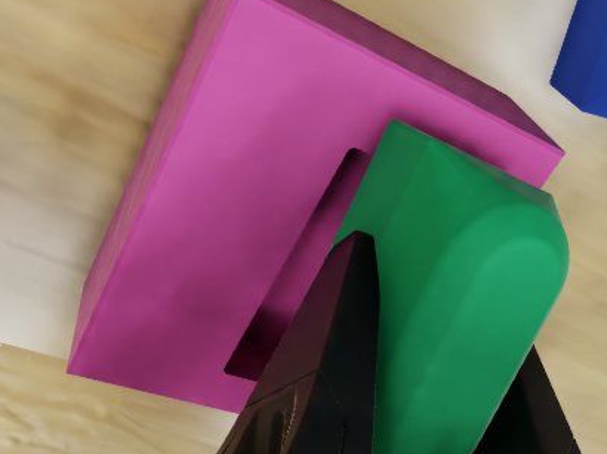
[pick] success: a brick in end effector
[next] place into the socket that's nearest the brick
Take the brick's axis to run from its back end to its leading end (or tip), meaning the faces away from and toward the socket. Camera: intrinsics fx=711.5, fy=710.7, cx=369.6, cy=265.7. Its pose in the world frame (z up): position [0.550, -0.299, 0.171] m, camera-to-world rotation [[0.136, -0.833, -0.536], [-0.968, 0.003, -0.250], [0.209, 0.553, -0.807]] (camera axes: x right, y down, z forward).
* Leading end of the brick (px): (386, 278)
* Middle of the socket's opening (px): (345, 290)
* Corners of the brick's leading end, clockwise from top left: (391, 116), (507, 172), (383, 413), (265, 385)
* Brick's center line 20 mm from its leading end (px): (425, 317)
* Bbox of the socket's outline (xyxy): [221, 145, 478, 404]
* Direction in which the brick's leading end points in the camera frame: [-0.36, -0.37, 0.86]
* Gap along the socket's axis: 10 mm
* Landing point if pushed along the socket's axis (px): (377, 255)
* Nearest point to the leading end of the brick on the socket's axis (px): (352, 315)
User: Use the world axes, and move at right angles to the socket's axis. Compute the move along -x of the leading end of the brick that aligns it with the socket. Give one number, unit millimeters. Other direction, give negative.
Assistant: +10
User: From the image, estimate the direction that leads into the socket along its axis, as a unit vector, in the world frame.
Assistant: [0.00, 0.00, -1.00]
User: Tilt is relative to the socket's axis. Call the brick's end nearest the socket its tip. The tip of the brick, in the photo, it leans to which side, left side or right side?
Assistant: left
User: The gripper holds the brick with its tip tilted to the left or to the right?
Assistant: The tip is tilted to the left.
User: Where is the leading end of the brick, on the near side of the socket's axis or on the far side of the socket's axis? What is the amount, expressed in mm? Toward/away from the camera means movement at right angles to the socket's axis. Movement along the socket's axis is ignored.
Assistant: Near side, 7 mm
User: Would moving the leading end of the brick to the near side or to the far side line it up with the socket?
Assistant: Far side
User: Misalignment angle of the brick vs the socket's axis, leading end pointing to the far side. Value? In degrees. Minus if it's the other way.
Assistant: +8
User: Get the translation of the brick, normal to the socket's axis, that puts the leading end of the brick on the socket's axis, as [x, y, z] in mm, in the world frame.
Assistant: [-10.0, 6.5, 0.0]
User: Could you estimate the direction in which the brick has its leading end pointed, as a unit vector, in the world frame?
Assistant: [-0.20, 0.14, -0.97]
